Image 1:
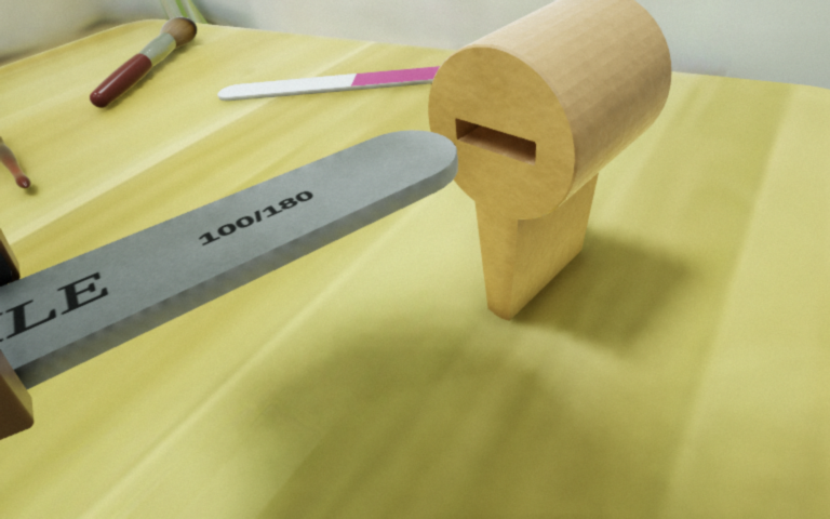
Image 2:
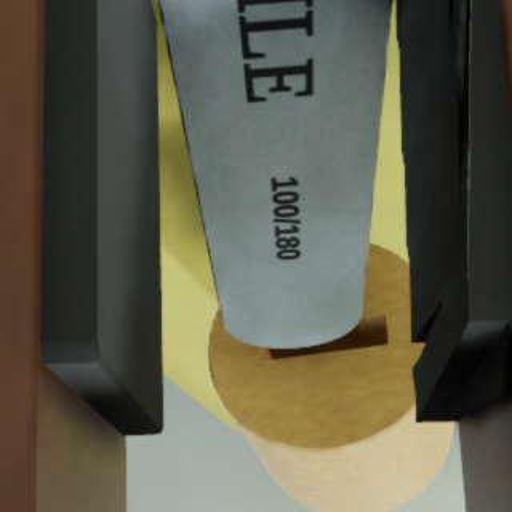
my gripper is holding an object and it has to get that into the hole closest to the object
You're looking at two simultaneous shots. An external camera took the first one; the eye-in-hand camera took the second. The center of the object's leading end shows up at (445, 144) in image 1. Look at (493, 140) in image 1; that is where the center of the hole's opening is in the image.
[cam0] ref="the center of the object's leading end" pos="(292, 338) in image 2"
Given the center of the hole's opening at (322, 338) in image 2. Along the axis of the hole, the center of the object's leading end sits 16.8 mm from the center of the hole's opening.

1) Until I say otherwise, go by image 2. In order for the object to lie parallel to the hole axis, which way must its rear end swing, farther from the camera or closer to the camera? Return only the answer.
farther
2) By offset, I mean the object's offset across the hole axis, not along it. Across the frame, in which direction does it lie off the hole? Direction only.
left
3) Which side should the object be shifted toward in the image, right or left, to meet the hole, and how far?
Right, 4.3 mm
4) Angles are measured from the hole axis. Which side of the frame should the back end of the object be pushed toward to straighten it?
Left
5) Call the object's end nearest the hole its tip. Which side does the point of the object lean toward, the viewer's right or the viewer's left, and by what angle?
The viewer's left, 8.2°
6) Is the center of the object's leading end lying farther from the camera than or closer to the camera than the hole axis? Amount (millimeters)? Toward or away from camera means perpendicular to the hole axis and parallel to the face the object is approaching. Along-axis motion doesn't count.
6.8 mm closer
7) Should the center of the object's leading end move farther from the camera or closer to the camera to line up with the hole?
farther
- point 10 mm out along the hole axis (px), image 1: (462, 161)
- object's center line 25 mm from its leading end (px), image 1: (326, 196)
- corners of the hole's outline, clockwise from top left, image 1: (455, 117), (536, 142), (535, 166), (456, 139)
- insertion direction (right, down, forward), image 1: [0.70, -0.54, 0.47]
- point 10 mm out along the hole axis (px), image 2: (312, 311)
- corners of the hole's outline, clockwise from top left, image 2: (258, 332), (385, 314), (388, 344), (260, 361)
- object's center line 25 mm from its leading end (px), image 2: (288, 256)
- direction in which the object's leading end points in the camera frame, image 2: [0.08, 0.39, 0.92]
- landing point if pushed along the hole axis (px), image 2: (311, 382)
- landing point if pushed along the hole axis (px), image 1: (501, 109)
